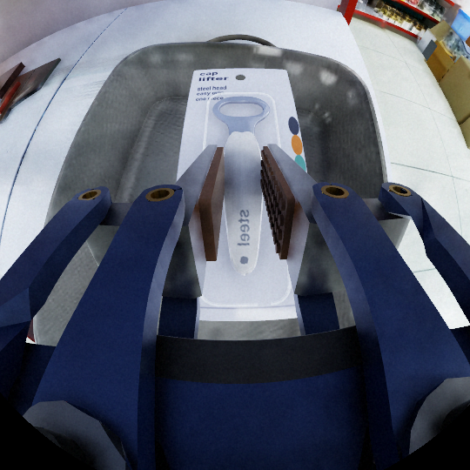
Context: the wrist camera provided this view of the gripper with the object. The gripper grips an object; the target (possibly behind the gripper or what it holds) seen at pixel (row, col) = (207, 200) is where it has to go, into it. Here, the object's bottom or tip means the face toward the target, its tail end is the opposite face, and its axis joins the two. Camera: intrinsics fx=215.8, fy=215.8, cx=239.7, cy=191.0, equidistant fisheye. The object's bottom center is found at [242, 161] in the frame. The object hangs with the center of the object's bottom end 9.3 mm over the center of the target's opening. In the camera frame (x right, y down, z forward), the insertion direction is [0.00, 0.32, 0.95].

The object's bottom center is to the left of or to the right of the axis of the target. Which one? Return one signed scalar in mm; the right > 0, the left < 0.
28
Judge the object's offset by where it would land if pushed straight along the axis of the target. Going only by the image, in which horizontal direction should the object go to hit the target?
Leftward
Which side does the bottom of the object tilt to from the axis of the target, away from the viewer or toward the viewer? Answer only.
toward
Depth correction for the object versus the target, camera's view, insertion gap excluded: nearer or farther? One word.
nearer
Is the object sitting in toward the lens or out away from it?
out
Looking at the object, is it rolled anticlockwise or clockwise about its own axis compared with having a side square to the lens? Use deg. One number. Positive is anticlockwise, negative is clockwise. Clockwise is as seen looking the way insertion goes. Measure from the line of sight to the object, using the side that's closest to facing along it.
2
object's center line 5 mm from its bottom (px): [242, 157]
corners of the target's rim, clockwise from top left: [131, 48], [358, 68], [343, 436], [38, 364]
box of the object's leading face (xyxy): [171, 70, 317, 317]
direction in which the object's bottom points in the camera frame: [0.00, 0.35, 0.94]
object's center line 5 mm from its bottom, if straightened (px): [242, 157]
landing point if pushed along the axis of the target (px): [242, 169]
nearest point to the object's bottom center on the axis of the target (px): [197, 202]
